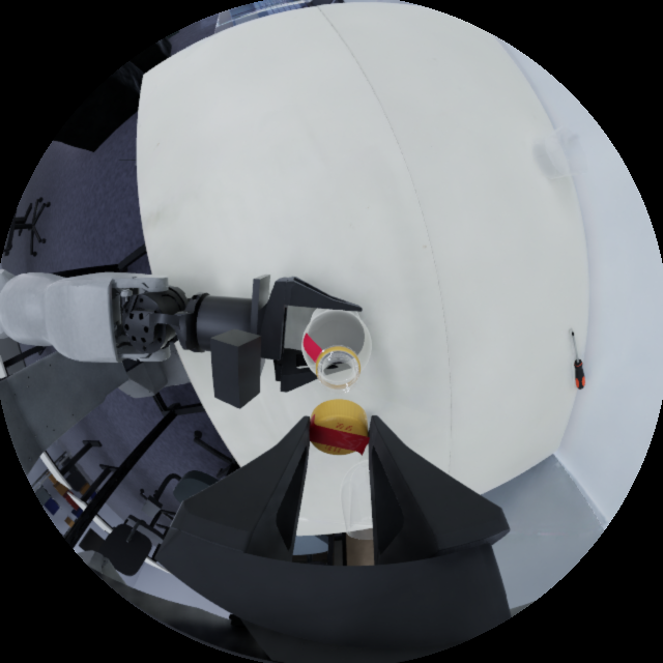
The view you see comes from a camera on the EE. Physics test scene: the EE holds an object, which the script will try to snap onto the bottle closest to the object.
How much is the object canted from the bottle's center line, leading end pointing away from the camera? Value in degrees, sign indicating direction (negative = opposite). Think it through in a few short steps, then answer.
Leading end at (338, 420)
10 mm back along its center line: (338, 434)
If it were straight, that would be at (339, 433)
The difference has a component of 1.4 px away from the camera
At about 1.49 px/mm, that's 1.4 / 1.49 = 0.9 mm
Its rear end leans asin(0.9 / 10) = 5° that way, so its leading end points towards the camera
Answer: -5
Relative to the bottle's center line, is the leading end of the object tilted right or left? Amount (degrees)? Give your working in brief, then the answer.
Leading end at (338, 420)
10 mm back along its center line: (338, 434)
If it were straight, that would be at (339, 433)
The difference has a component of 0.6 px left
At about 2.05 px/mm, that's 0.6 / 2.05 = 0.3 mm
Its rear end leans asin(0.3 / 10) = 2° that way, so its leading end points right
Answer: right, 2°
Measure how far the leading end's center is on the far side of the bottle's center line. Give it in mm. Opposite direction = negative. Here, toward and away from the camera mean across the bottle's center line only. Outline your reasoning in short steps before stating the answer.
Leading end at (338, 420), bottle at (338, 377)
Gap along the axis ≈ 33.3 mm
Pushed straight on, it lands at (337, 389)
Its miss has a component of 11.4 px away from the camera
Scale that way ≈ 1.35 px/mm
Offset = 11.4 / 1.35 = 8.4 mm
Answer: 8.4
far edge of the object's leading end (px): (339, 439)
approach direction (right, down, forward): [0.01, -0.28, 0.96]
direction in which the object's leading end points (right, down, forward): [0.04, -0.37, 0.93]
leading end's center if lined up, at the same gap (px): (339, 407)
